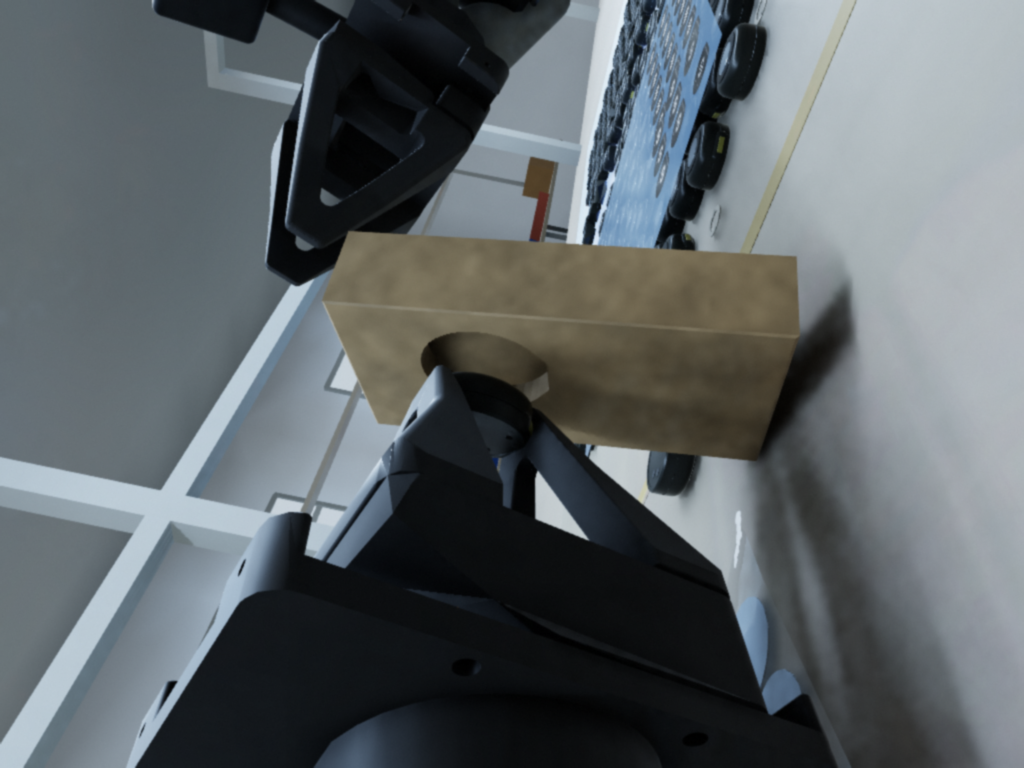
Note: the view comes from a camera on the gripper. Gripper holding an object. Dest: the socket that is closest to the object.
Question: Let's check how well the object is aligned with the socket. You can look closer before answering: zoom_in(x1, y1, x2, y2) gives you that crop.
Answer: zoom_in(370, 220, 640, 490)
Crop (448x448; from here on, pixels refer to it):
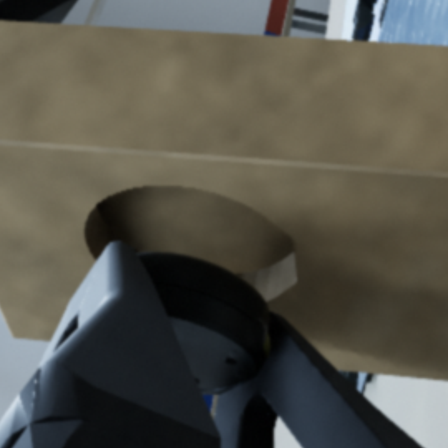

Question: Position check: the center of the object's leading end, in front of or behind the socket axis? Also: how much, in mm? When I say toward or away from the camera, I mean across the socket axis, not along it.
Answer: In front, 0.2 mm

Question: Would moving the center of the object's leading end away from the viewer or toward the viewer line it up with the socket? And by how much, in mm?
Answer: Away, 0.2 mm

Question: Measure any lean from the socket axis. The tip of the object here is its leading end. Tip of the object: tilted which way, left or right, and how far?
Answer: 2° to the right

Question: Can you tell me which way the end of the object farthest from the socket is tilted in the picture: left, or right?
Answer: Left

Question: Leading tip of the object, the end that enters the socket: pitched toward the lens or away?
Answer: Toward the lens

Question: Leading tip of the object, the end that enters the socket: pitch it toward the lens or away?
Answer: Away

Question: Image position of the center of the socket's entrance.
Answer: (191, 252)

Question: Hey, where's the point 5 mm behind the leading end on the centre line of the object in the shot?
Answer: (179, 312)

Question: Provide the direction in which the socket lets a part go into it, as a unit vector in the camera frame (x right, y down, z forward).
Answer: [0.17, -0.82, 0.54]

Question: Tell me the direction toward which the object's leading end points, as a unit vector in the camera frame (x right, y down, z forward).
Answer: [0.21, -0.87, 0.45]

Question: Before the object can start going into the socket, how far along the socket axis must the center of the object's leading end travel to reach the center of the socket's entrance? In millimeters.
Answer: 6.3 mm

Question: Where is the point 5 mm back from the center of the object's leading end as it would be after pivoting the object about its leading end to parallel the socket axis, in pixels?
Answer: (181, 310)

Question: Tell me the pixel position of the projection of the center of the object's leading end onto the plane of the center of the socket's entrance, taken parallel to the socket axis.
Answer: (194, 251)
